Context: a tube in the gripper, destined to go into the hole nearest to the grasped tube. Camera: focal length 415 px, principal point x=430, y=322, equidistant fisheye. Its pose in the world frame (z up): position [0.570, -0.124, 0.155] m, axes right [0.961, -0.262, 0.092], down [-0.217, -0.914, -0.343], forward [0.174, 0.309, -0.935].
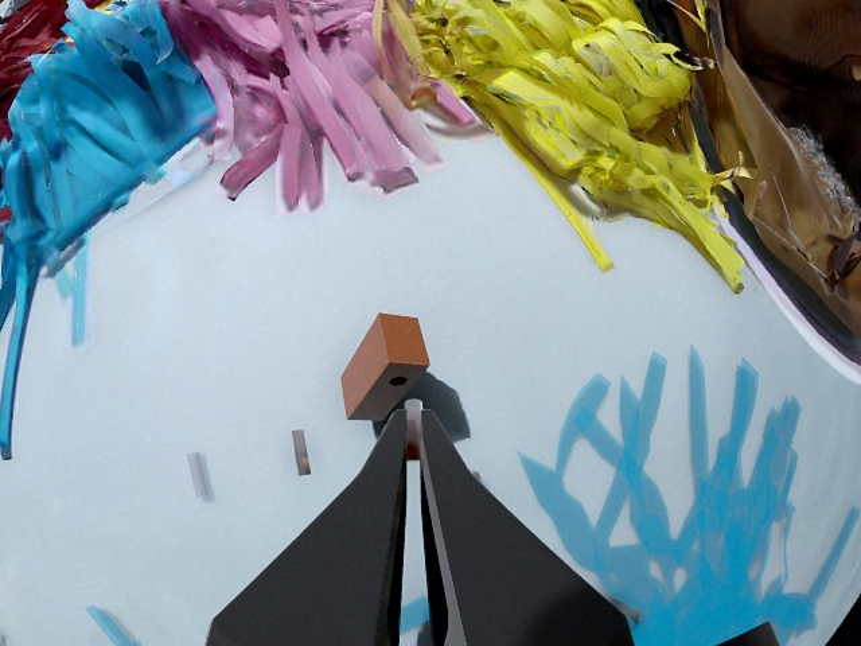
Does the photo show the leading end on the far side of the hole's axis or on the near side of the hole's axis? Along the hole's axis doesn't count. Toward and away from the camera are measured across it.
Far side
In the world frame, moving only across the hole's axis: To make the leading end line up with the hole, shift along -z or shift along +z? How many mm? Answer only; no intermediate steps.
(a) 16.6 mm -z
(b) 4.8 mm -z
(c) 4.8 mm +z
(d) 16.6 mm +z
c
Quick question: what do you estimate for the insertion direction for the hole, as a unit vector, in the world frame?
[0.05, 0.96, -0.29]
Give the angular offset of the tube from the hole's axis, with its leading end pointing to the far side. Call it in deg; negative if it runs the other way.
1
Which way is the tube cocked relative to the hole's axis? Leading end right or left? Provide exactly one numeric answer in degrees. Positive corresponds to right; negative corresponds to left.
12
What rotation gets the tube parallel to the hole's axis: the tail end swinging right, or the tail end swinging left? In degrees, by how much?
12° right
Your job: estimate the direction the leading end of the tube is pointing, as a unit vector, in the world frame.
[0.26, 0.92, -0.28]
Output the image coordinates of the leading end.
x=413, y=402
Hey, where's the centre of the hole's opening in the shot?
x=398, y=381
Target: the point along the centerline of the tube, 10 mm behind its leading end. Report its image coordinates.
x=413, y=435
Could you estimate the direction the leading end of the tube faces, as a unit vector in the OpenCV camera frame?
[-0.02, -0.81, 0.59]
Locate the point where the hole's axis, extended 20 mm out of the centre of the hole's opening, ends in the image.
x=413, y=448
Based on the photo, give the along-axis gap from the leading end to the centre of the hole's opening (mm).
4.9
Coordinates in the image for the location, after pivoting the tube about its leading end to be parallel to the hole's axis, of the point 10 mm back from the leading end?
x=421, y=434
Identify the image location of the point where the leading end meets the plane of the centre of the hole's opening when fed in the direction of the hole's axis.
x=410, y=387
